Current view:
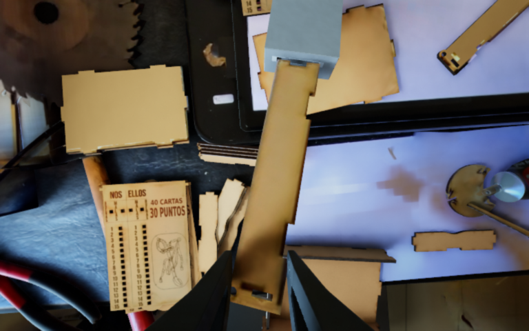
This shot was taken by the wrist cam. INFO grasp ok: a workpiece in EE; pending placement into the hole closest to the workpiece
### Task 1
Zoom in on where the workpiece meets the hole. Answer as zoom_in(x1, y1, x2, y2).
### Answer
zoom_in(170, 0, 400, 230)
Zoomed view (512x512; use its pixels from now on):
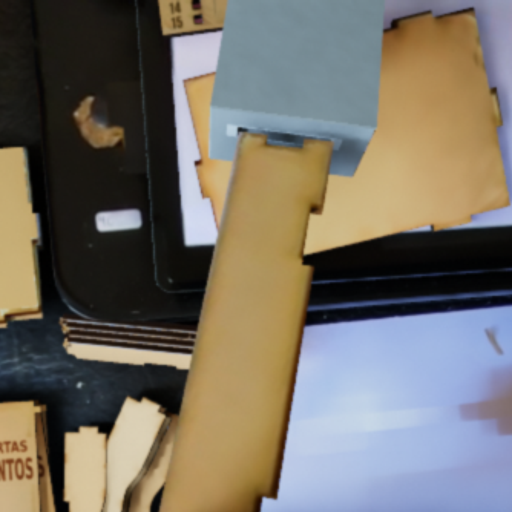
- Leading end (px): [285, 140]
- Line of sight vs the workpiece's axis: 51.0 degrees
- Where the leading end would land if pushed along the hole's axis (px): [287, 128]
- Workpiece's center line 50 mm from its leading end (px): [253, 313]
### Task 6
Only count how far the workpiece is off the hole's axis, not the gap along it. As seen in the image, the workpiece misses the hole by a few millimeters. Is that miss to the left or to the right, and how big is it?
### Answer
To the right, 1 mm
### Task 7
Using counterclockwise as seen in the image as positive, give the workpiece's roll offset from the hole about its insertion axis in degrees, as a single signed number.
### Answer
6.2
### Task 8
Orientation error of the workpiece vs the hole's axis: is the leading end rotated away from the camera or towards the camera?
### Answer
Towards
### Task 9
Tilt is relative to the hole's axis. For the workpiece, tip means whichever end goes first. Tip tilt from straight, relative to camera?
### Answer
1.7° toward the camera.
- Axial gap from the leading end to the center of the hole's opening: 4 mm
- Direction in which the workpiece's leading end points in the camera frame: [0.19, -0.96, 0.22]
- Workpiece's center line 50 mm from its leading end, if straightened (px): [265, 312]
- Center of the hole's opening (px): [283, 137]
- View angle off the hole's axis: 49.0 degrees
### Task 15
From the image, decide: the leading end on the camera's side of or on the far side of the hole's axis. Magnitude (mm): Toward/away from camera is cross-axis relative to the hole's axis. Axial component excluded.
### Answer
Camera's side, 3 mm
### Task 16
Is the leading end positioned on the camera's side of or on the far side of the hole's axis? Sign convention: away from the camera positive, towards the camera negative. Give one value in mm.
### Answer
-3
